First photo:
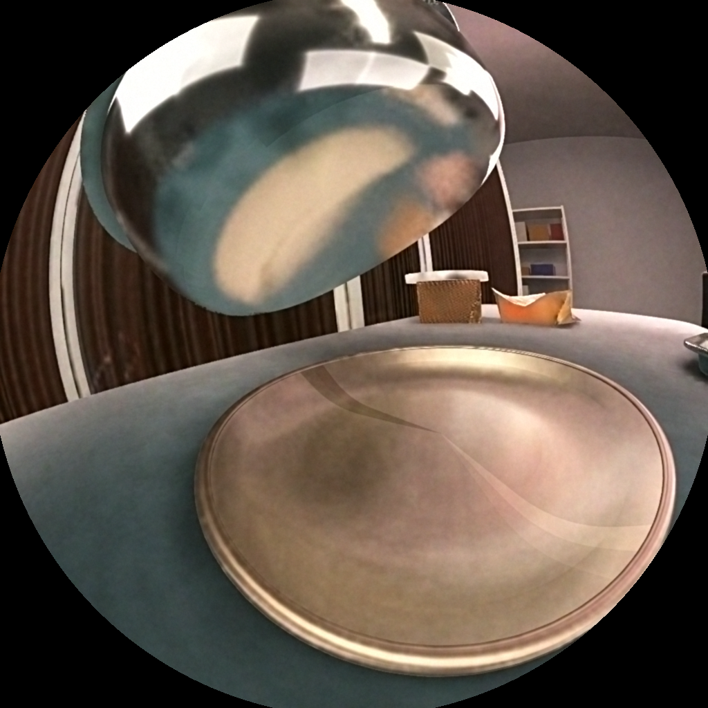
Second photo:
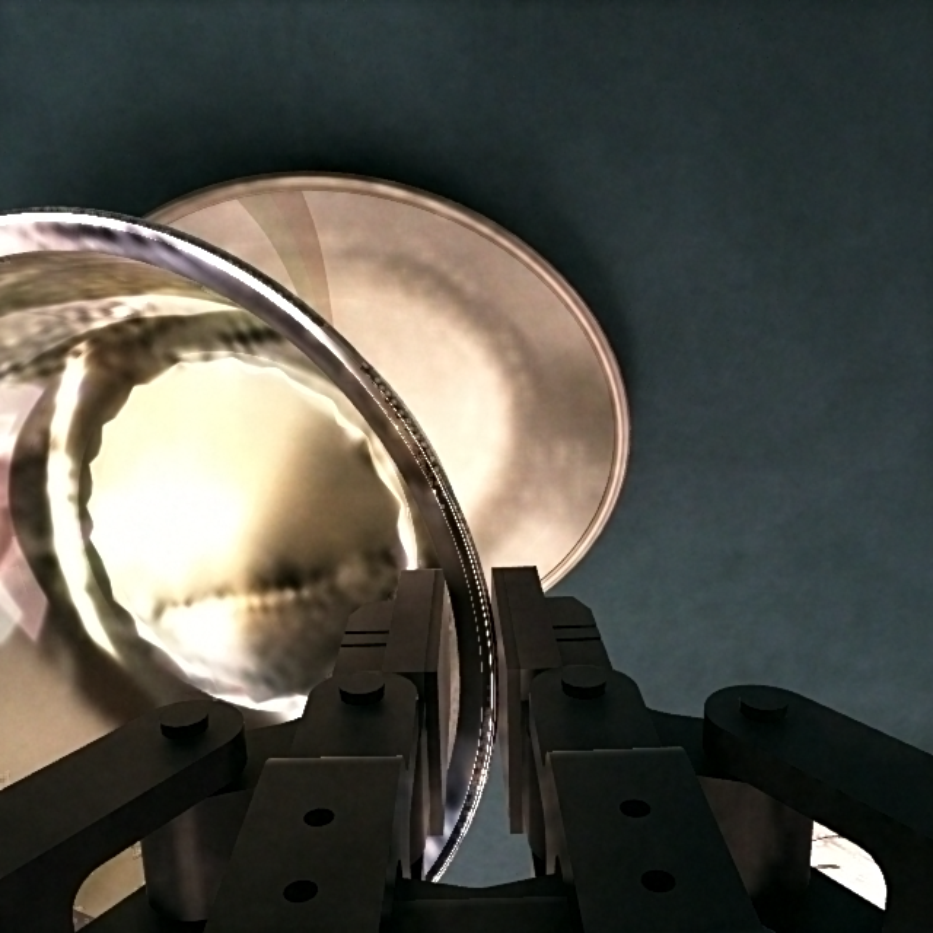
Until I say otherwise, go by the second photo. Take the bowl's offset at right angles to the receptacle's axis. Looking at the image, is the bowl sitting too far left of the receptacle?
Yes
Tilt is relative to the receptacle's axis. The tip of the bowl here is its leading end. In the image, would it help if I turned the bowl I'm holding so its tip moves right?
No
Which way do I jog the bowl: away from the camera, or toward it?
away
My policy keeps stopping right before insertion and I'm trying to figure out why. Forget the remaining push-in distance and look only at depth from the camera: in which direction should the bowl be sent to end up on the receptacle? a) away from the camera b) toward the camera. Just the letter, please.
a
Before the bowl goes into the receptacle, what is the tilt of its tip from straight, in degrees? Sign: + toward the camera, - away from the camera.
-16°
